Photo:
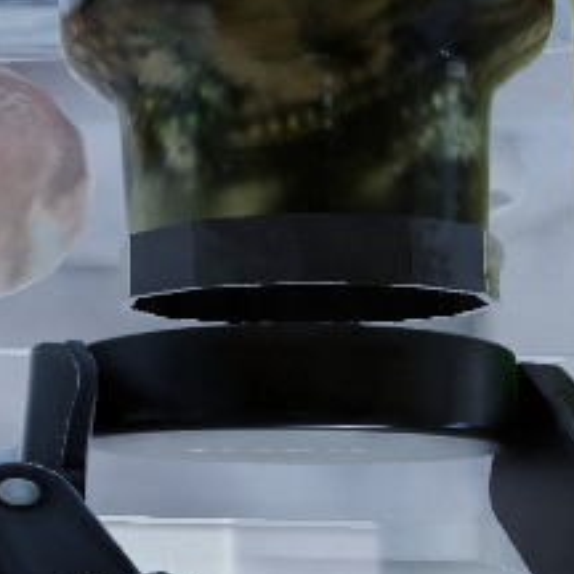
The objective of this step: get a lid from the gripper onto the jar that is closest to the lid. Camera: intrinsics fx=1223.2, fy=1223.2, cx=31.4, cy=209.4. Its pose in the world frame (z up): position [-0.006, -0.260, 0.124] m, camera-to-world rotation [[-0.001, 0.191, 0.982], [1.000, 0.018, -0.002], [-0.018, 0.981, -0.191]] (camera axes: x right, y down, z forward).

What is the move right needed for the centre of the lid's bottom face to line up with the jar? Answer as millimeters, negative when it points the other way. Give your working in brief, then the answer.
Leading end at (283, 360), jar at (303, 306)
Gap along the axis ≈ 8.0 mm
Pushed straight on, it lands at (282, 302)
Its miss has a component of 20.9 px left
Scale that way ≈ 7.33 px/mm
Offset = 20.9 / 7.33 = 2.9 mm
=> 2.9
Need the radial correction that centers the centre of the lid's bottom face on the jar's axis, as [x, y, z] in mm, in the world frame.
[5.3, 4.0, 0.0]
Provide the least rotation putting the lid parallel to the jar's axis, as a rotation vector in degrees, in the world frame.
[0, 4, 0]
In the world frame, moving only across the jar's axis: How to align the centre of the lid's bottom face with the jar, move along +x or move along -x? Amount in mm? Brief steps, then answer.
Move right ≈ 2.8 mm, along [-0.21, 0.98, 0.00]
Move farther from the camera ≈ 6.0 mm, along [0.98, 0.21, 0.00]
x: 2.8 × -0.21 + 6.0 × 0.98 = 5.3 mm
=> +x, 5.3 mm
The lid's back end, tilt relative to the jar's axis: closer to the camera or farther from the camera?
closer
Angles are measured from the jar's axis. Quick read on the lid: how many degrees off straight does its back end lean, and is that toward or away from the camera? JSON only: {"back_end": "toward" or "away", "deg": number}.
{"back_end": "toward", "deg": 4}
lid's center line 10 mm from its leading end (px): (286, 434)
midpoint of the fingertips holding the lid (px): (279, 410)
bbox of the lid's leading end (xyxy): [67, 321, 514, 388]
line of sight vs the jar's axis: 83°
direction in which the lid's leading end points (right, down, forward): [0.03, -0.96, 0.27]
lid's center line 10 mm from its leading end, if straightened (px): (285, 435)
